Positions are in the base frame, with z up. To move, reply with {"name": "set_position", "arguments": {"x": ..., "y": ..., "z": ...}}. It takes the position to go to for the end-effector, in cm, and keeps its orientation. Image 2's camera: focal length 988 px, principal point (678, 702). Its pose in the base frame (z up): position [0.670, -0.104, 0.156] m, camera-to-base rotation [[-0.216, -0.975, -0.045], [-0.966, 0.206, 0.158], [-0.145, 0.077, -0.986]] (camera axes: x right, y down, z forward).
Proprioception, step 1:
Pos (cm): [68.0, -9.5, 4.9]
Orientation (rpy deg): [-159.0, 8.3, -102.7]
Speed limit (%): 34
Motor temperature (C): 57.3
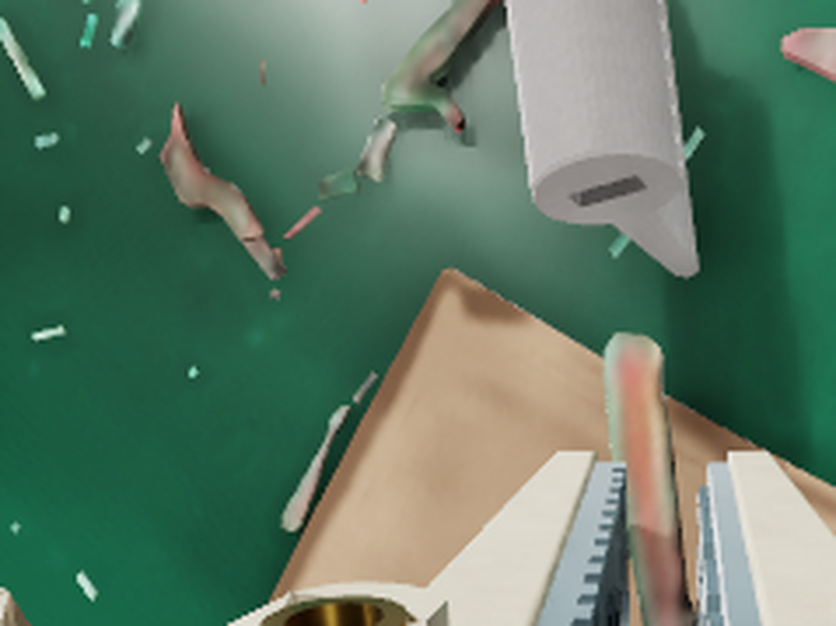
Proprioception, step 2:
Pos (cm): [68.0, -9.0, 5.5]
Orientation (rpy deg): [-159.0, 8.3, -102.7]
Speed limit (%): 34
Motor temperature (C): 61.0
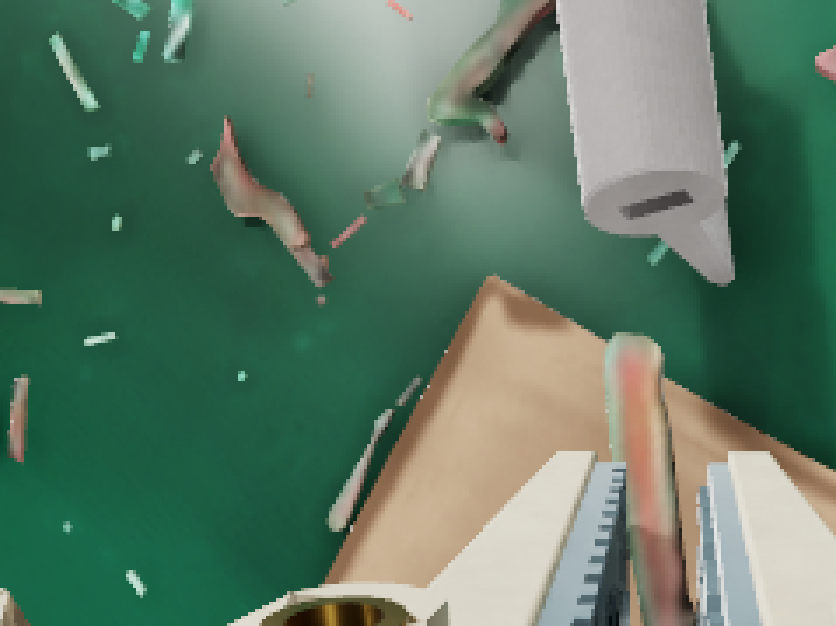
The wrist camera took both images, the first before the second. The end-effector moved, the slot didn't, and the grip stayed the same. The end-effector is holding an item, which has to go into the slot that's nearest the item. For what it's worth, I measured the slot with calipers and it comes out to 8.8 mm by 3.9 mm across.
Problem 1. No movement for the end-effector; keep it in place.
{"name": "set_position", "arguments": {"x": 68.0, "y": -9.0, "z": 5.5}}
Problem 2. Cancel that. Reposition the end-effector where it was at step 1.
{"name": "set_position", "arguments": {"x": 68.0, "y": -9.5, "z": 4.9}}
